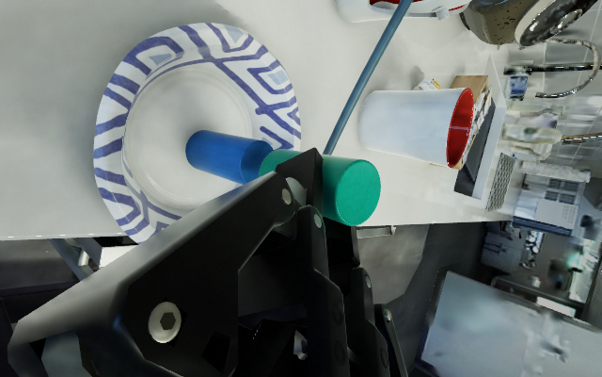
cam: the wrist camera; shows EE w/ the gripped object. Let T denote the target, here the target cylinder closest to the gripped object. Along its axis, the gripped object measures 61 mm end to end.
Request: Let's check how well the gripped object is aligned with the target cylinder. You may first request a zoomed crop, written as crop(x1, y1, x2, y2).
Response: crop(180, 40, 400, 260)
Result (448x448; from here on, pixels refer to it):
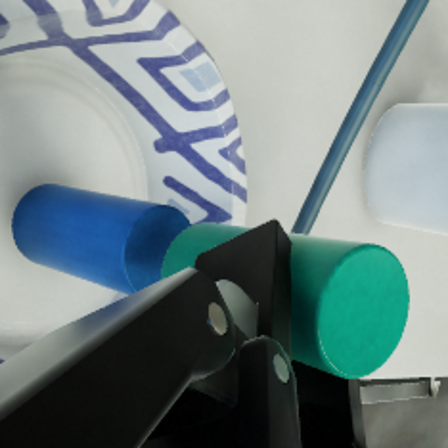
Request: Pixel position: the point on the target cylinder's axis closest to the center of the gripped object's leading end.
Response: (205, 265)
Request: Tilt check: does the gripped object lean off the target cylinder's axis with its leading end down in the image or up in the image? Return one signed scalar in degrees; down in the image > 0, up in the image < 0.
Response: 1
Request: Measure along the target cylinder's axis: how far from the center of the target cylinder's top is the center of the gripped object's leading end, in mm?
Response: 17.7 mm
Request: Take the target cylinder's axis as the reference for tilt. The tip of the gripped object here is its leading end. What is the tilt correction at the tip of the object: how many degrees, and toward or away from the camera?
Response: 13° toward the camera
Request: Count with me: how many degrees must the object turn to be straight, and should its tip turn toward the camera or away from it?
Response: 13 degrees, toward the camera.
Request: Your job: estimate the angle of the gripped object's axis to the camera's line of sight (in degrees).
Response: 35
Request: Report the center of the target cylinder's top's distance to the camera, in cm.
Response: 18.8 cm
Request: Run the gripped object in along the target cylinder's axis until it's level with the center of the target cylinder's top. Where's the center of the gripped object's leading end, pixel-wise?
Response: (161, 261)
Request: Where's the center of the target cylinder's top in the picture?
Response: (162, 254)
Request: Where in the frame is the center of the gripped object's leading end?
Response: (203, 272)
